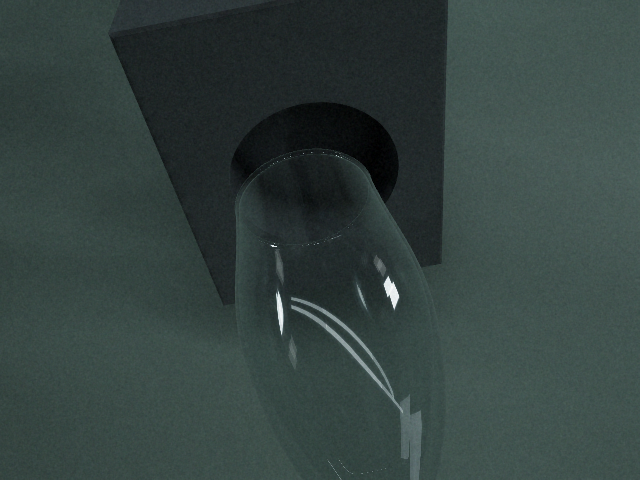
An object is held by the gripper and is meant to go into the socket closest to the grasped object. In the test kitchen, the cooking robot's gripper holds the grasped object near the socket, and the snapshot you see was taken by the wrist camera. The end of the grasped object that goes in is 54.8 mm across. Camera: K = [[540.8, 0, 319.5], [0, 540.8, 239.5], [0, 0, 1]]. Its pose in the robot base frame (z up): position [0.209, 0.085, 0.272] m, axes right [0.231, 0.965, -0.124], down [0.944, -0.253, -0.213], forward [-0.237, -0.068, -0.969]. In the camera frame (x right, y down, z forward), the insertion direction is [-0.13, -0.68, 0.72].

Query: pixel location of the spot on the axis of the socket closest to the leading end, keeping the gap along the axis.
(316, 186)

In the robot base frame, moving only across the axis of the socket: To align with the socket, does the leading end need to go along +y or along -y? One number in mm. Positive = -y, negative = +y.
-6

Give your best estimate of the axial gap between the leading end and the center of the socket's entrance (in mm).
4 mm

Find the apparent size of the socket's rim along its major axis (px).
171 px

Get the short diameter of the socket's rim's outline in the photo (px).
136 px

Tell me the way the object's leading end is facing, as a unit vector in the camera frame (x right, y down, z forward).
[-0.20, -0.76, 0.61]

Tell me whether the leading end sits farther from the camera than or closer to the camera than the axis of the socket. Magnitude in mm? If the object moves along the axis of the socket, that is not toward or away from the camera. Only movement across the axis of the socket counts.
farther, 6 mm

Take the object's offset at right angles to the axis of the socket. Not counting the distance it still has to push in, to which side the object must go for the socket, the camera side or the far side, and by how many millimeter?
To the camera side, 6 mm.

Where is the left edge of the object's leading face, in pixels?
(236, 217)

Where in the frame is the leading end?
(304, 201)

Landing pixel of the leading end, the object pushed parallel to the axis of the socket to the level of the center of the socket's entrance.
(303, 193)

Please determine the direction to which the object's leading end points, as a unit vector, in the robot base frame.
[-0.91, -0.04, -0.41]

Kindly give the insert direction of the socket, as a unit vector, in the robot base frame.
[-0.84, 0.00, -0.54]

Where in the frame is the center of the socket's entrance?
(315, 178)

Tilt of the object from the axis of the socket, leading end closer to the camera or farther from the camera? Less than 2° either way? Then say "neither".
closer

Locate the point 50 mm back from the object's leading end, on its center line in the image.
(335, 323)

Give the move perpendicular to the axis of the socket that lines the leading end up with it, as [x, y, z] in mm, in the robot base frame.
[-2.7, 5.6, 4.2]
